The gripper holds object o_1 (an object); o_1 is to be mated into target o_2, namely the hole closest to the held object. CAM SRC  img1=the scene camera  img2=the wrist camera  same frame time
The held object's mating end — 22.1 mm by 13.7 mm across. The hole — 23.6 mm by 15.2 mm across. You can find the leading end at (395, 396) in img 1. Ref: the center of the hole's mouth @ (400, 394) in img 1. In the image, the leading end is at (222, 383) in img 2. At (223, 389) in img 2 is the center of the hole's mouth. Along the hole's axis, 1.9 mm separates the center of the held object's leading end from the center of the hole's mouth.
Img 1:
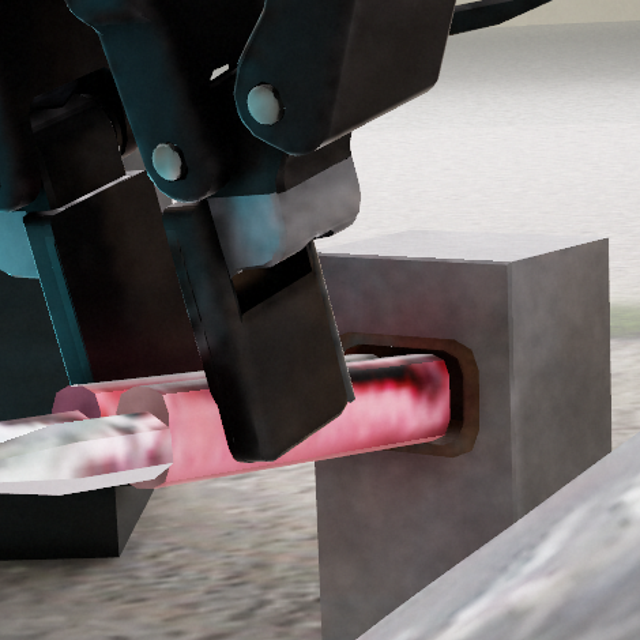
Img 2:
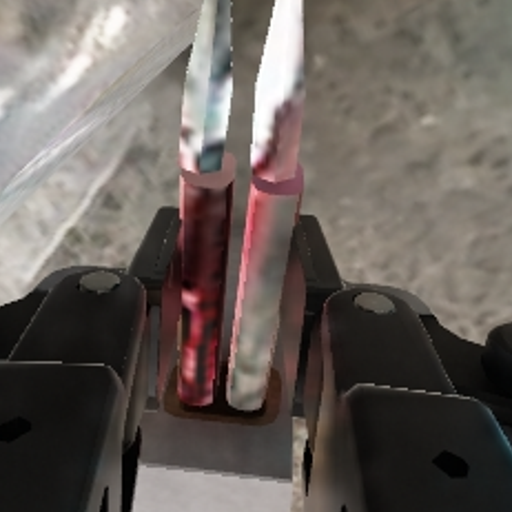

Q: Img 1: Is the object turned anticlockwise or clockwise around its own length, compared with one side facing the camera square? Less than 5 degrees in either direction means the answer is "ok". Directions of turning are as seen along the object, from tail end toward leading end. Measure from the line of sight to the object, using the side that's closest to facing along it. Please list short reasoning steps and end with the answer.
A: Across its leading end, its midline runs from (393, 353) to (397, 439)
Square to the camera, that would run from (389, 354) to (401, 439)
So it's rolled about 7° clockwise
So: Clockwise

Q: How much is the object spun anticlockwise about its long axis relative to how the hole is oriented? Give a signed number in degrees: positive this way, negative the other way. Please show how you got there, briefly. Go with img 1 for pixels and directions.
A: Across its leading end, its midline runs from (393, 353) to (397, 439)
Matched to the hole, that would run from (396, 353) to (394, 439)
So it's rolled about 4° anticlockwise
So: 4

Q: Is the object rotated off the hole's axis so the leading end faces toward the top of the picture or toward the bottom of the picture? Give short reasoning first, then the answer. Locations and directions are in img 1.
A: Leading end at (395, 396)
50 mm back along its center line: (177, 428)
If it were straight, that would be at (197, 460)
The difference has a component of 36.9 px toward the top of the picture
At about 7.16 px/mm, that's 36.9 / 7.16 = 5.2 mm
Its tail end leans asin(5.2 / 50) = 6° that way, so its leading end points toward the bottom of the picture
So: Down

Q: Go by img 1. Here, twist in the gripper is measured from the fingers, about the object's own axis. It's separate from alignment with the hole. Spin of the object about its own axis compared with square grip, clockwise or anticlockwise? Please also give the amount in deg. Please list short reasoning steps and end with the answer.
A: Across its leading end, its midline runs from (393, 353) to (397, 439)
Square in the fingers, that would run from (393, 353) to (397, 439)
So it's rolled about 0°
So: 0 degrees

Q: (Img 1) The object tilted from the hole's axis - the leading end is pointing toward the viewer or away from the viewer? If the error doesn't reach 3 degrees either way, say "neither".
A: neither

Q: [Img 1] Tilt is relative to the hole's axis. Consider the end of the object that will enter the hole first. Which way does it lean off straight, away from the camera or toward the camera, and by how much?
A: Toward the camera, 2°

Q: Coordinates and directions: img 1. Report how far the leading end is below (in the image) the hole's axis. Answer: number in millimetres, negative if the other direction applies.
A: 0.1

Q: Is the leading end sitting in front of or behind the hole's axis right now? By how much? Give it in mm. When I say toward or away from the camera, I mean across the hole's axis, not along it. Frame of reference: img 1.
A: In front, 0.2 mm
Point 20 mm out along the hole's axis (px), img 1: (328, 417)
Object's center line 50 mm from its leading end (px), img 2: (238, 227)
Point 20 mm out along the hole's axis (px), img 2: (224, 330)
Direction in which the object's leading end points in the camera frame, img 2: [-0.08, 0.85, 0.53]
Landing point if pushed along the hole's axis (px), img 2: (222, 389)
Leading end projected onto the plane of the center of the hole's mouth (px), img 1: (402, 394)

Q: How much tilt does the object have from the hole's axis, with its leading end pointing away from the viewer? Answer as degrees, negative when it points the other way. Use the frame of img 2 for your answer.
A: 5

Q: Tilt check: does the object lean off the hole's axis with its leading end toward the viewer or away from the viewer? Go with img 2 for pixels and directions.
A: Away

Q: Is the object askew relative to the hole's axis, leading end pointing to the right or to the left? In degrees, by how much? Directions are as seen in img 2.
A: Left, 3 degrees

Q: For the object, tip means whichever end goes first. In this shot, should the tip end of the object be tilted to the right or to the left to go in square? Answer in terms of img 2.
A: It should be tilted to the right.
